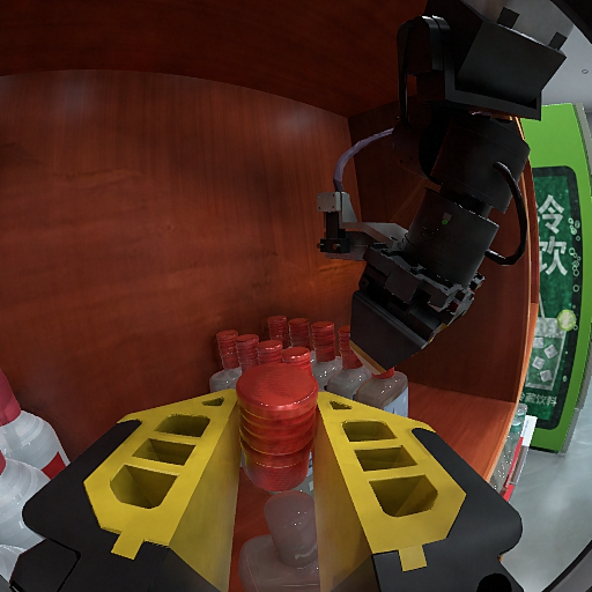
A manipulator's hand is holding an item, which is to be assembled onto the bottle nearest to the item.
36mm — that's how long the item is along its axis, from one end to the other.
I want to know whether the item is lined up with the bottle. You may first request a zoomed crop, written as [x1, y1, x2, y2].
[140, 300, 410, 570]
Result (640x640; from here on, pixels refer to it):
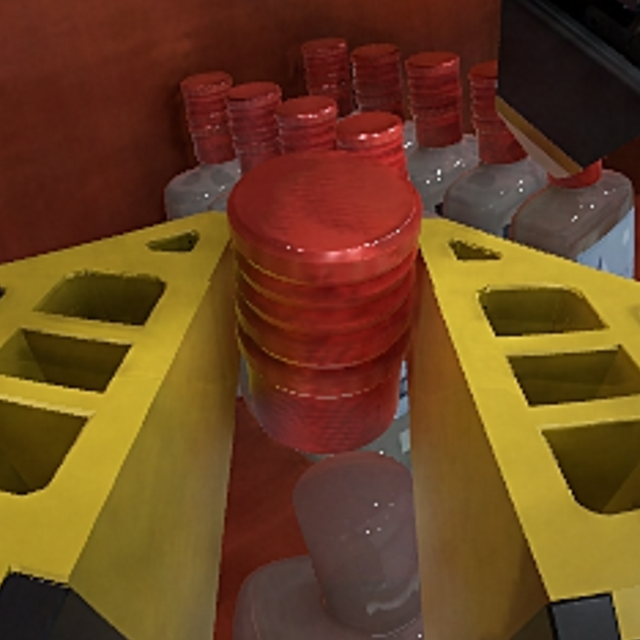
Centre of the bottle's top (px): (353,492)
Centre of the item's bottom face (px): (325,400)
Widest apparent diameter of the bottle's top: 122 px
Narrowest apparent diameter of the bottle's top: 86 px
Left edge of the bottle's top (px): (292,502)
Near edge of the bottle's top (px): (364,537)
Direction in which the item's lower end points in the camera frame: [-0.03, 0.95, 0.30]
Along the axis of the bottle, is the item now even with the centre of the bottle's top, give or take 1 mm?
No
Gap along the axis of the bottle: 17 mm
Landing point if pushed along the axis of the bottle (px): (341,473)
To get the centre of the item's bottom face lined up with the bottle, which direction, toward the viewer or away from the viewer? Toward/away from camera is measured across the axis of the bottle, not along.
Toward
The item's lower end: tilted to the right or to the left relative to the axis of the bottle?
Left
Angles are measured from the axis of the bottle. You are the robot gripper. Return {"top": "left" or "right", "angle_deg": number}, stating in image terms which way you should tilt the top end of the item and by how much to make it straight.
{"top": "left", "angle_deg": 7}
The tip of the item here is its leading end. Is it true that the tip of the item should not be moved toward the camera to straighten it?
No
